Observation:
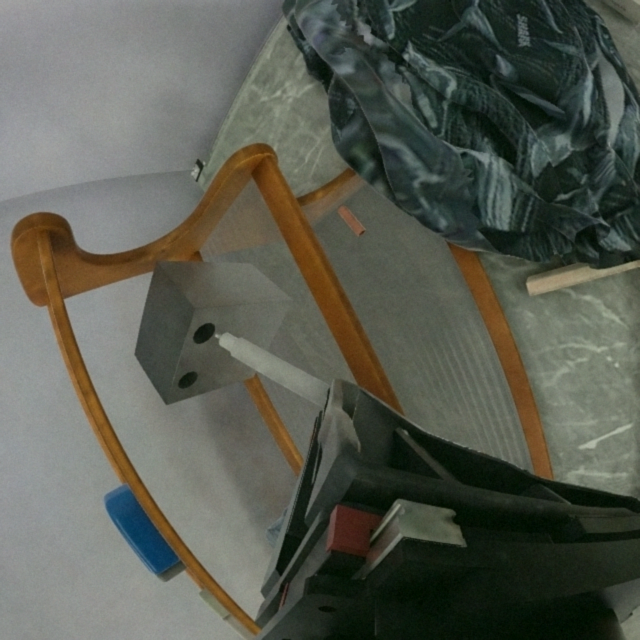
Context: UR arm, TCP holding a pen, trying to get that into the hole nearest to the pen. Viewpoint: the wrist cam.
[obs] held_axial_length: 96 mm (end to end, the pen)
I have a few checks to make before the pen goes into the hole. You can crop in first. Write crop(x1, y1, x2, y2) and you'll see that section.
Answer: crop(130, 250, 280, 400)
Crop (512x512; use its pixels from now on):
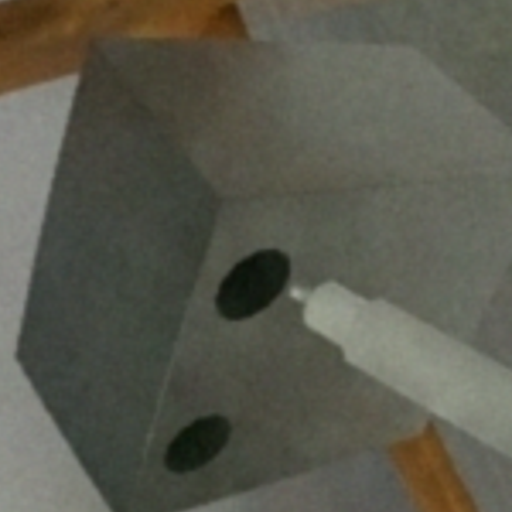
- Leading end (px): [292, 287]
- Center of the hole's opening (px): [253, 285]
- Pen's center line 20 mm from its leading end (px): [398, 349]
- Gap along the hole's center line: 8.9 mm
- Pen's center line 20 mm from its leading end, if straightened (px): [375, 379]
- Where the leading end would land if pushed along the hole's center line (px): [260, 249]
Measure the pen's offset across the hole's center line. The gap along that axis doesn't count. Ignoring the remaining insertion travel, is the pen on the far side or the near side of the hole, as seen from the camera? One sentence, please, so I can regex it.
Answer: It is on the near side.
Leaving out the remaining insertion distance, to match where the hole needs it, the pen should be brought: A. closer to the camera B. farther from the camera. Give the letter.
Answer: B
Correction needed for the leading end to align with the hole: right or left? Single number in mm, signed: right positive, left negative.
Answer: -4.3
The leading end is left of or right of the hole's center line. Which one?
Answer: Right
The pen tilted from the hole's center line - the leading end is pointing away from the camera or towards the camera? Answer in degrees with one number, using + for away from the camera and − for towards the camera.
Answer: 2
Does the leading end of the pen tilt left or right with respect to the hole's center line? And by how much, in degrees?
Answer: 15° left
